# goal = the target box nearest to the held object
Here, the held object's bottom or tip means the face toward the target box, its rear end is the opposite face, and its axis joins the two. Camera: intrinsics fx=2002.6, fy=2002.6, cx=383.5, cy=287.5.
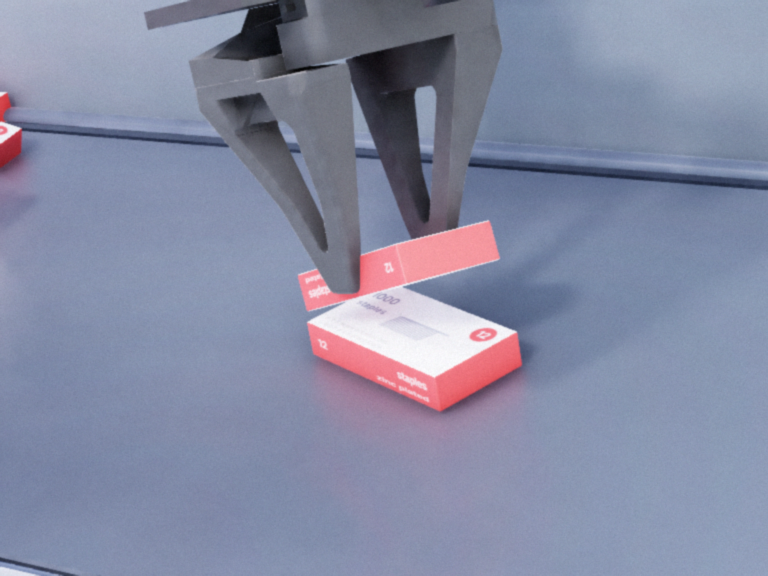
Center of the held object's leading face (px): (400,286)
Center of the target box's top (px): (409,326)
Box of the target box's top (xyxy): [304, 278, 519, 378]
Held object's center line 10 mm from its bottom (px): (392,256)
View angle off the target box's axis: 63°
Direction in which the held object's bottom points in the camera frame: [0.26, 0.97, -0.01]
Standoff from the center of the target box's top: 17.2 mm
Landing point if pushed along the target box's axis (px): (408,332)

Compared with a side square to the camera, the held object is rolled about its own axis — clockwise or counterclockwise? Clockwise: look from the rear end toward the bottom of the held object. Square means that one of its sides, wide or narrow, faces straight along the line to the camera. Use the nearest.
Counterclockwise

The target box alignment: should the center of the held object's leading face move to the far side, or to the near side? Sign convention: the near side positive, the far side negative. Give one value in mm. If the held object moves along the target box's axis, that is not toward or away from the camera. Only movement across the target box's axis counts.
-4.4

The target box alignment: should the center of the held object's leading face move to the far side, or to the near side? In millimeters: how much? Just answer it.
Far side, 4.4 mm

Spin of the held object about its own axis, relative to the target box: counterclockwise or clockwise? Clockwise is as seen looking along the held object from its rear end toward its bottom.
Clockwise

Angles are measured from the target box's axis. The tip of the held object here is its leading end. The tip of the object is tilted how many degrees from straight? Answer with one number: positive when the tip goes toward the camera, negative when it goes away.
+26°
